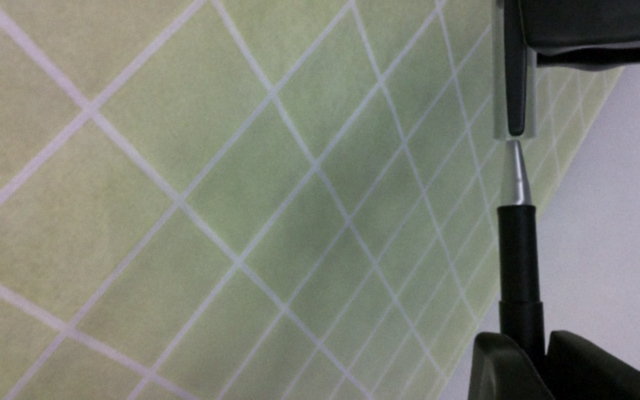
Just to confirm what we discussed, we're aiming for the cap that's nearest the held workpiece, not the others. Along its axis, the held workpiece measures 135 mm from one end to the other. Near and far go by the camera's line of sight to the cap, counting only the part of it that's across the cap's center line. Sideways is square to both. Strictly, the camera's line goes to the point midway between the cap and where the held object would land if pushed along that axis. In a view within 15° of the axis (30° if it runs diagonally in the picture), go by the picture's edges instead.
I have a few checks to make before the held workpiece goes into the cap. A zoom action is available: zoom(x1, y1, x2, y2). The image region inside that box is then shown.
zoom(430, 120, 580, 270)
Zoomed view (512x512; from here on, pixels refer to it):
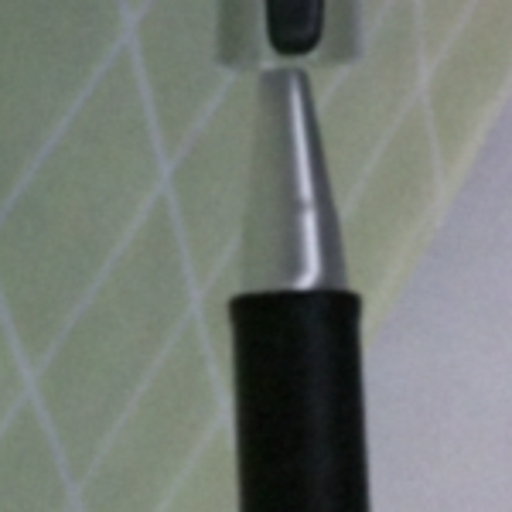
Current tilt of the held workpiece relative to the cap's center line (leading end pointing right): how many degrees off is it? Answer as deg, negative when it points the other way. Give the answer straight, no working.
-2.0
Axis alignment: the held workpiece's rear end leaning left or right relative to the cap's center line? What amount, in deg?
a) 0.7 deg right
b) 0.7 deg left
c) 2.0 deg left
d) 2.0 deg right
d
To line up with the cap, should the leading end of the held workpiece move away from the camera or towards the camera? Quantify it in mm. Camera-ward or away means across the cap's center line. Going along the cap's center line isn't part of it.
Can't tell exactly from this view: somewhere between 5.0 mm towards and 9.0 mm away. A closer look or another angle would help.
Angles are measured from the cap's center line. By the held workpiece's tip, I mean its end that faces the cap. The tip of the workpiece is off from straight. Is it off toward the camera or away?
away
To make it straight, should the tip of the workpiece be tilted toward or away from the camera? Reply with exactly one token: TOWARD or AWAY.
TOWARD
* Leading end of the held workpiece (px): (282, 72)
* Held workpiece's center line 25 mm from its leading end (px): (300, 439)
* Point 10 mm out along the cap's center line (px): (289, 211)
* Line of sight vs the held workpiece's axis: 77.6 deg
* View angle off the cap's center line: 85.9 deg
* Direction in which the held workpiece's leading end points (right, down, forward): [0.00, -0.99, 0.12]
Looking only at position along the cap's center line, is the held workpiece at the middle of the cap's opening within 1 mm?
Yes
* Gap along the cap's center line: 0.5 mm
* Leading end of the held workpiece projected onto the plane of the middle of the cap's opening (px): (282, 65)
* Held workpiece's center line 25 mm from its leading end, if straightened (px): (286, 437)
